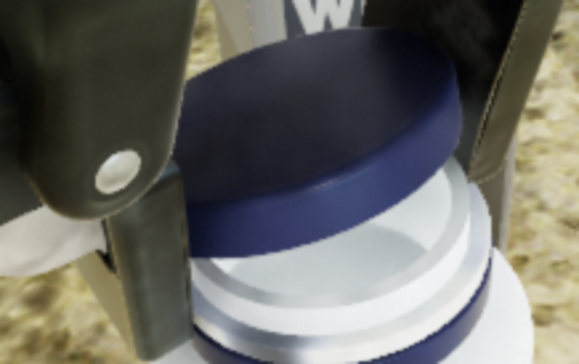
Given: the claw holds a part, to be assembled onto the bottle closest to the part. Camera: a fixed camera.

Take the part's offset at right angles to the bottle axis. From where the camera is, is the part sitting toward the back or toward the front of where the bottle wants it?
back
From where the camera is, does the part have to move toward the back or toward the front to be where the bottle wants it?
front
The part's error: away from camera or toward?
Away from the camera.
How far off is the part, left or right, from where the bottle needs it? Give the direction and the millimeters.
3 mm left
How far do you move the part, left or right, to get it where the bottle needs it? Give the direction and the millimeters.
3 mm right
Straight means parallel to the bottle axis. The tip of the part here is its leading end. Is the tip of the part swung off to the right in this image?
Yes.
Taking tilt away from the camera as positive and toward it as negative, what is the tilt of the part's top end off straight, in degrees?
+11.5°
